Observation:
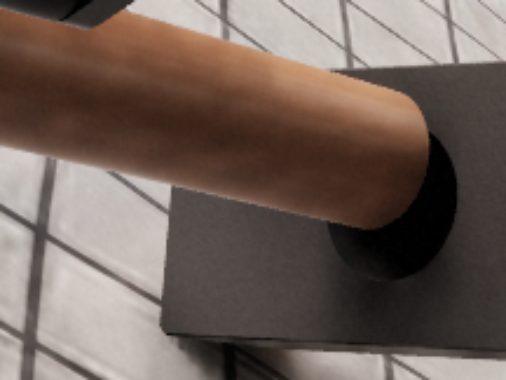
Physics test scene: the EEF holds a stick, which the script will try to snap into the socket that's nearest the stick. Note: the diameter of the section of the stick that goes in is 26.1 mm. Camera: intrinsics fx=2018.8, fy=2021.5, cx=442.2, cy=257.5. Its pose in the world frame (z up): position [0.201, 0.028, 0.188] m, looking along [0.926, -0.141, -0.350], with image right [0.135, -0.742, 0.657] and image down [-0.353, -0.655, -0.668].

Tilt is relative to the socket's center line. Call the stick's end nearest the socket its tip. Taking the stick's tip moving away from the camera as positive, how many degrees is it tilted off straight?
-11°
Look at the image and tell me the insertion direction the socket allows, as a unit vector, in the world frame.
[0.80, -0.60, 0.00]
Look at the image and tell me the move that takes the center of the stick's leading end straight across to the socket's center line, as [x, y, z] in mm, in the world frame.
[-3.3, -4.5, -4.4]
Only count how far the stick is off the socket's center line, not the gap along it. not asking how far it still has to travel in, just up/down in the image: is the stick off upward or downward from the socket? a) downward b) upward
b
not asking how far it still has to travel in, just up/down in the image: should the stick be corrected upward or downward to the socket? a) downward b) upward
a
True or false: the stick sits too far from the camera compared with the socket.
True
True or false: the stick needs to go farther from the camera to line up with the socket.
False
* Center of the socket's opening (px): (390, 200)
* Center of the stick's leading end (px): (381, 160)
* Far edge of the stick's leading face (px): (335, 150)
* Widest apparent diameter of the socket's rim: 161 px
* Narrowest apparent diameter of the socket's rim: 129 px
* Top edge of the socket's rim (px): (409, 122)
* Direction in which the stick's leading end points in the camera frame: [0.69, 0.16, 0.71]
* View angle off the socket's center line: 36°
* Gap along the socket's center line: 3.0 mm
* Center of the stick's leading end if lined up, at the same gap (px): (380, 198)
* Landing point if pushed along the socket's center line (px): (390, 162)
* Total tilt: 11°
